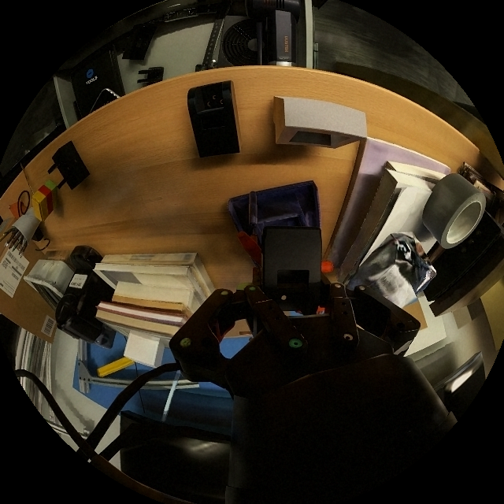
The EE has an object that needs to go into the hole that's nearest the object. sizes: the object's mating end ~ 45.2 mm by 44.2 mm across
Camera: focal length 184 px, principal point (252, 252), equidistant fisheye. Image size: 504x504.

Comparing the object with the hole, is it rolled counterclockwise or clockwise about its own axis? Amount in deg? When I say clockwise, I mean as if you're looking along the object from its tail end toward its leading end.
0°

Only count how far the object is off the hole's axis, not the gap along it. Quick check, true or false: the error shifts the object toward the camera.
True

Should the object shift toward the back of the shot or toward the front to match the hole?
Toward the back

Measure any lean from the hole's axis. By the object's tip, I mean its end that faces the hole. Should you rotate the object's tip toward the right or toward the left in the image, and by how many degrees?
Toward the right, 4°

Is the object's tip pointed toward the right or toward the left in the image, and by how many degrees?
Toward the left, 4°

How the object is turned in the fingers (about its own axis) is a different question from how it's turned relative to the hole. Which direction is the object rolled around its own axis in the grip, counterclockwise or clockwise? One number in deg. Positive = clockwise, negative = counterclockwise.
-1

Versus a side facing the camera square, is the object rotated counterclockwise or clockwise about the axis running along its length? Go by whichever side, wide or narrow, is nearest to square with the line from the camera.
Clockwise

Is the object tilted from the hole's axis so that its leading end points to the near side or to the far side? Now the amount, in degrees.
Far side, 19°

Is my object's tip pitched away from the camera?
Yes.

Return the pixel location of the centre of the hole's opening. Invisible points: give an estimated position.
(317, 139)

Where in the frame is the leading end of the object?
(288, 228)

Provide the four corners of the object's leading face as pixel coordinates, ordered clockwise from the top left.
(263, 225), (321, 226), (306, 230), (261, 229)

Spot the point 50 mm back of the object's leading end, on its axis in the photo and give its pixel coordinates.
(287, 286)

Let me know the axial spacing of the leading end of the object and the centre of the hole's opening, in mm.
81.9 mm

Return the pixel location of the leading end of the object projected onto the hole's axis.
(315, 223)

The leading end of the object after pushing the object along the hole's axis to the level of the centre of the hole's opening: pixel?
(288, 131)
